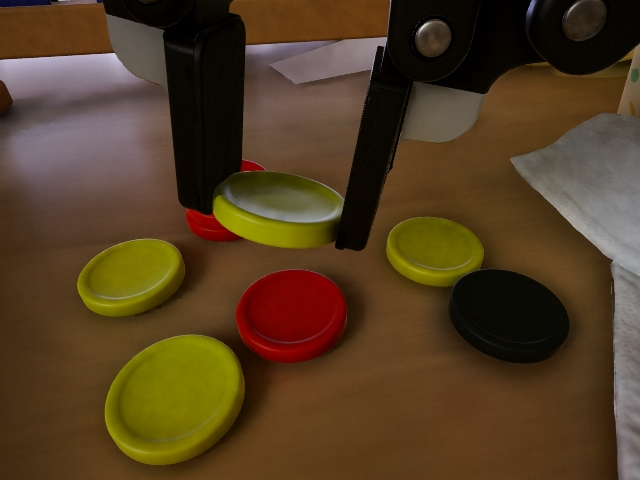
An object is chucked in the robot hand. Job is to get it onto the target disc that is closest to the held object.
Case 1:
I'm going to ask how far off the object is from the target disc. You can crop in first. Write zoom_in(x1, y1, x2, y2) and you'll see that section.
zoom_in(140, 150, 410, 420)
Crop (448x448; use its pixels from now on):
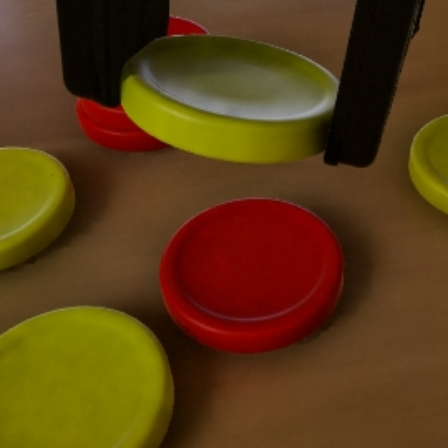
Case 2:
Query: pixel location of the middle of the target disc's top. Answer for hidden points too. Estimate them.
(251, 257)
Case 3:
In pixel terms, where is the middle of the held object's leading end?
(233, 109)
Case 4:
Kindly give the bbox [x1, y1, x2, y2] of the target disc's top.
[158, 196, 342, 334]
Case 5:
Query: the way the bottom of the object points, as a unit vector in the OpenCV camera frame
[-0.19, 0.87, 0.46]
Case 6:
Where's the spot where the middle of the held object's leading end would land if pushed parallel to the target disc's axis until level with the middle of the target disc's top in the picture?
(246, 258)
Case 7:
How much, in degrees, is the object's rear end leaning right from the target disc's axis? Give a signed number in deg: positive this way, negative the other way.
+13
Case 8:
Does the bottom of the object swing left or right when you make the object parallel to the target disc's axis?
Right
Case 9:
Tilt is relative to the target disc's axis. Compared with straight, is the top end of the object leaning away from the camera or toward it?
Away
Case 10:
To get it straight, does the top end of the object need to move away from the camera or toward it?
Toward
